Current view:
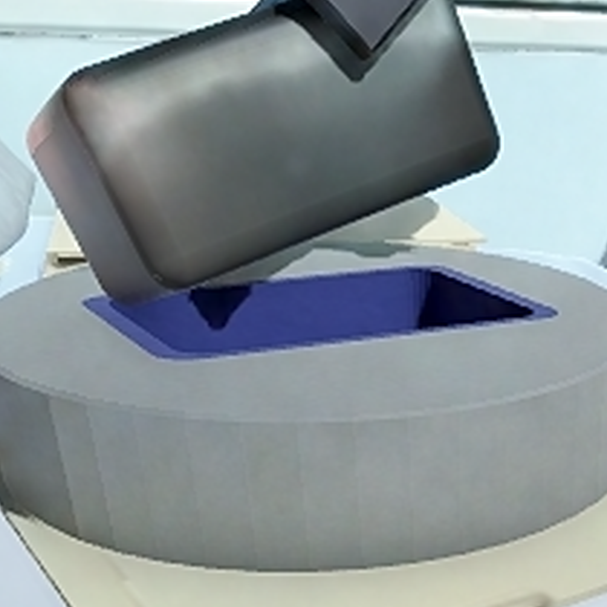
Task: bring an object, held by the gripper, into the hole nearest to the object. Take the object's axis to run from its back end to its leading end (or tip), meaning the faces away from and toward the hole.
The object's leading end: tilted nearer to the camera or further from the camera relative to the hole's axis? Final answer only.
Nearer
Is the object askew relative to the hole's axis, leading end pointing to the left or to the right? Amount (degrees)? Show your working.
Leading end at [310, 239]
30 mm back along its center line: [246, 94]
If it were straight, that would be at [297, 85]
The difference has a component of 52.2 px to the left
At about 5.03 px/mm, that's 52.2 / 5.03 = 10.4 mm
Its back end leans asin(10.4 / 30) = 20° that way, so its leading end points to the right
=> 20 degrees right
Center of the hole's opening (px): [325, 307]
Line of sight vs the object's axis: 89 degrees
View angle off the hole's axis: 75 degrees
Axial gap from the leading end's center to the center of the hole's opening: 15.5 mm
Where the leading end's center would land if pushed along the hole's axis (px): [316, 310]
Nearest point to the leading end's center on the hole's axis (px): [319, 236]
